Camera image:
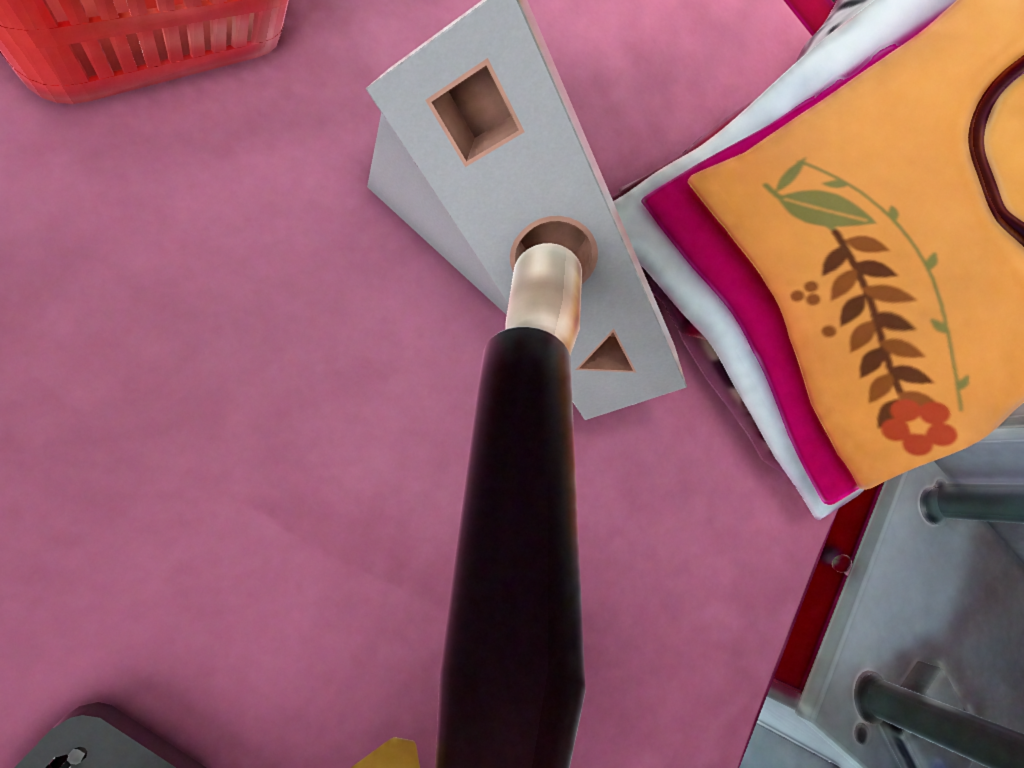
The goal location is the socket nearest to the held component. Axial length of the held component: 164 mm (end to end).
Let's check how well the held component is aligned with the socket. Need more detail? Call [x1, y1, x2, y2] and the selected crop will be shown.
[360, 110, 760, 510]
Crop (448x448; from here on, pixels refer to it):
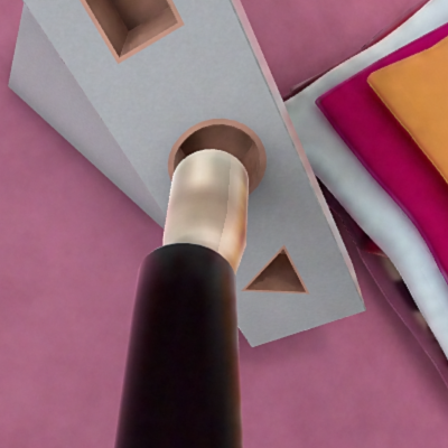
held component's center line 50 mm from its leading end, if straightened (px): [209, 287]
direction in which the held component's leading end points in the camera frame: [0.06, -0.70, 0.71]
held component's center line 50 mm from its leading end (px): [207, 292]
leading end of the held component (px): [209, 181]
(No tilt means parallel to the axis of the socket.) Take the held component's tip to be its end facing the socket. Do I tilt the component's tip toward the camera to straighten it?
No.
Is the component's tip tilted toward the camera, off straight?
Yes.
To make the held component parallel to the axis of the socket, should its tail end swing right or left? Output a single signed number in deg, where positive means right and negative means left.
0
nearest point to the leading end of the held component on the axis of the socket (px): [216, 190]
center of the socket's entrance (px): [216, 165]
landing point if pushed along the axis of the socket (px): [209, 156]
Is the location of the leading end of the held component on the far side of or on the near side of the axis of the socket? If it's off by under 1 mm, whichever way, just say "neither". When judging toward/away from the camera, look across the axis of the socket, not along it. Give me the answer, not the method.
near side
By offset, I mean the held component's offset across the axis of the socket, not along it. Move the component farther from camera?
Yes
